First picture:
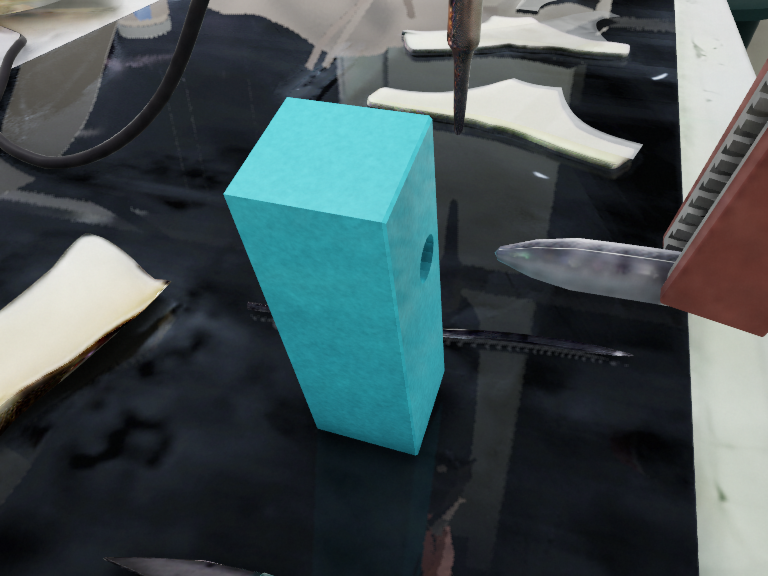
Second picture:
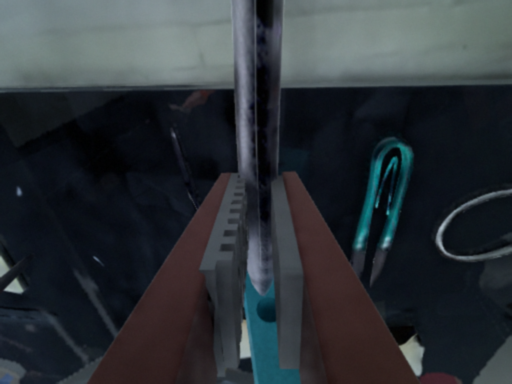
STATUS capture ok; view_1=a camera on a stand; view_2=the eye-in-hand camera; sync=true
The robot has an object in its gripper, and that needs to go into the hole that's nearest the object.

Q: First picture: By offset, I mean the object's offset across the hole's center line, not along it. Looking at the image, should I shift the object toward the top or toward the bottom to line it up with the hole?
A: Shift it toward the bottom of the image.
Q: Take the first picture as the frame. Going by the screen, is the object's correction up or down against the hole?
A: The correction is down on the screen.
